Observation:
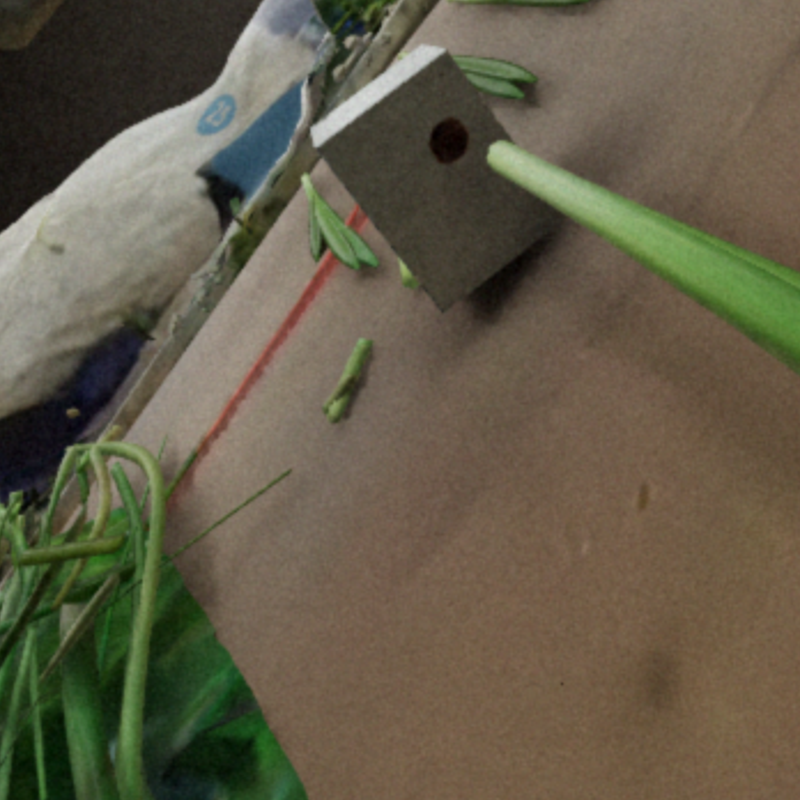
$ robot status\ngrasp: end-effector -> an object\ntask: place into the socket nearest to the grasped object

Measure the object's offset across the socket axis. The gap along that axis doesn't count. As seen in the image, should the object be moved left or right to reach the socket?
Left

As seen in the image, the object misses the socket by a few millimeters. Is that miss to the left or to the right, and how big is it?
To the right, 5.6 mm

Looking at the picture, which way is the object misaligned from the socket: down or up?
Down

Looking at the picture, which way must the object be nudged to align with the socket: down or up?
Up

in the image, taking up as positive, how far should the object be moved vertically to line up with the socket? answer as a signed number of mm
+0.8 mm
